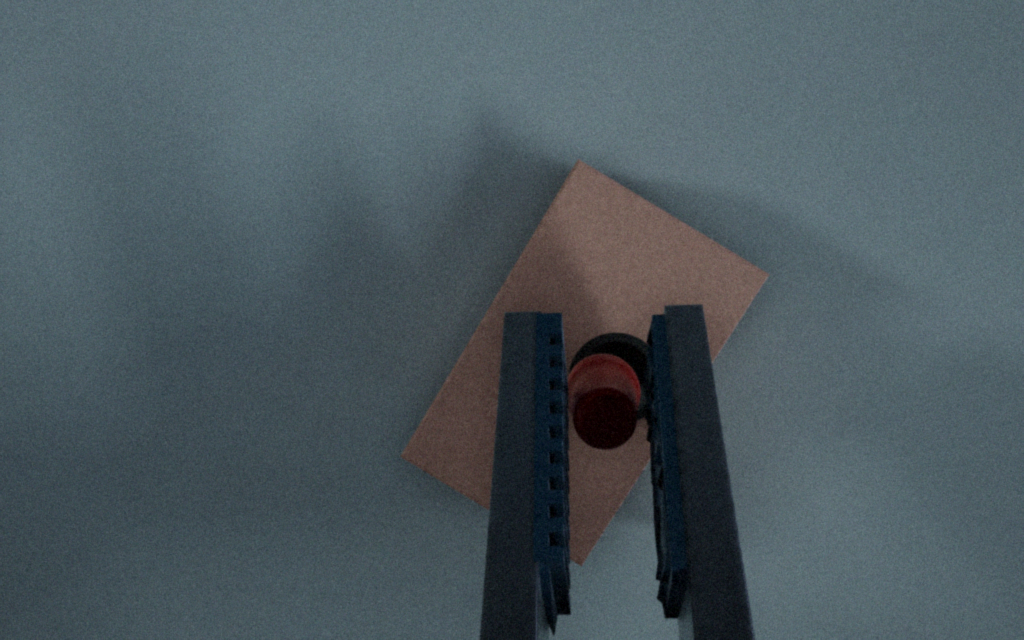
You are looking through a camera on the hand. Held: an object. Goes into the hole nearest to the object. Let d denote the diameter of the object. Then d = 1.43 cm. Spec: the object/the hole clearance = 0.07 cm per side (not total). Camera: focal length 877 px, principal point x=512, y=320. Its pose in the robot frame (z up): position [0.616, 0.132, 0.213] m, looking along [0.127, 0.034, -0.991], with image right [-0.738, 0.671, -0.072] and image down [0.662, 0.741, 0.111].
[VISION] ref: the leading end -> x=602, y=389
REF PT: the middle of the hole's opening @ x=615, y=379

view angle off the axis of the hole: 11 degrees

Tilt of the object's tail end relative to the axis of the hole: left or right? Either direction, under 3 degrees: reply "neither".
neither
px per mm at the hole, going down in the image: 4.9
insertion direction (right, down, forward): [0.07, -0.11, 0.99]

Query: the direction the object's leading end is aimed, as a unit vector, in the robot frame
[0.01, 0.05, -1.00]

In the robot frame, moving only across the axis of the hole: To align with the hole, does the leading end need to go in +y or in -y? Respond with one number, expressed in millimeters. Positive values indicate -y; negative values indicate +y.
-1.5

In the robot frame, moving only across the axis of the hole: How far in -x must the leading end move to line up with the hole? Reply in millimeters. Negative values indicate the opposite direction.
2.6
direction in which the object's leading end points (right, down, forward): [0.09, -0.07, 0.99]
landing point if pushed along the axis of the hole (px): x=601, y=382

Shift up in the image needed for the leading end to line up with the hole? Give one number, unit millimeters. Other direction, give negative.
0.6

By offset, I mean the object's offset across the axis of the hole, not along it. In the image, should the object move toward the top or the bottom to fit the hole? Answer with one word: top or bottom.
top

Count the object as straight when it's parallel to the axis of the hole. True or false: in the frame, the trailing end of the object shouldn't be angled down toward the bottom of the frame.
False

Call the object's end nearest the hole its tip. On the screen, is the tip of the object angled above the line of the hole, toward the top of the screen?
No
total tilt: 3 degrees
